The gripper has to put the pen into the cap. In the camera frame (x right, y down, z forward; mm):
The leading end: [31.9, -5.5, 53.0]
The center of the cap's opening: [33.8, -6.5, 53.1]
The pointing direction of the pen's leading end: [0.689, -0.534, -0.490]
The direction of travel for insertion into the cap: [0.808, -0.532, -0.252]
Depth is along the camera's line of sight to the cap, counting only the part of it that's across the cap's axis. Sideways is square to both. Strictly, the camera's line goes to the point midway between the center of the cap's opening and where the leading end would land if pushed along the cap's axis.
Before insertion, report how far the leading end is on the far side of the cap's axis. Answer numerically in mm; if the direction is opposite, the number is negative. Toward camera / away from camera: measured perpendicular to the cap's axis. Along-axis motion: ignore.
-0.7
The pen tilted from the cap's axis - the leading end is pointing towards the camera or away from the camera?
towards
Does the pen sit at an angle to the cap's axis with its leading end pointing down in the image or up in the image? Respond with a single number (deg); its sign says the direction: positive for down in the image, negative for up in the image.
-1
